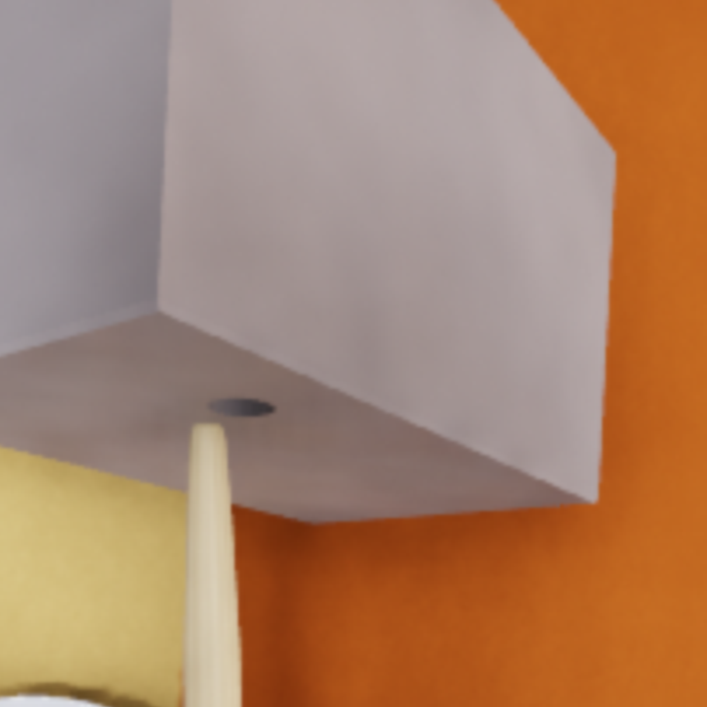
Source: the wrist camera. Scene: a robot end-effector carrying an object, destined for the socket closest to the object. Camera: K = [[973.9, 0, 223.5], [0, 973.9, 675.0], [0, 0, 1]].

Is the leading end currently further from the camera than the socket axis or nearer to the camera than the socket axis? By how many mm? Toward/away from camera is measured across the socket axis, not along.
further, 2 mm
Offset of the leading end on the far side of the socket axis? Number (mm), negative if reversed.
+2
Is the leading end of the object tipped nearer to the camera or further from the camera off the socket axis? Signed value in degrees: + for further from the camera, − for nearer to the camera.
-15
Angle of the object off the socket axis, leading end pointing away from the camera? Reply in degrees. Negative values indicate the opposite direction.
-15
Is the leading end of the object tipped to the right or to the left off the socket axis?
left
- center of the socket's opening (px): [241, 407]
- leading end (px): [207, 423]
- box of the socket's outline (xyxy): [206, 398, 275, 416]
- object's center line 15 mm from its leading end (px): [211, 611]
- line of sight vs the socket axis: 75°
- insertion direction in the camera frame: [0.05, -1.00, -0.01]
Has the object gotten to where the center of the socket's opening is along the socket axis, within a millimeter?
yes
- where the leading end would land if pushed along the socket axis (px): [207, 413]
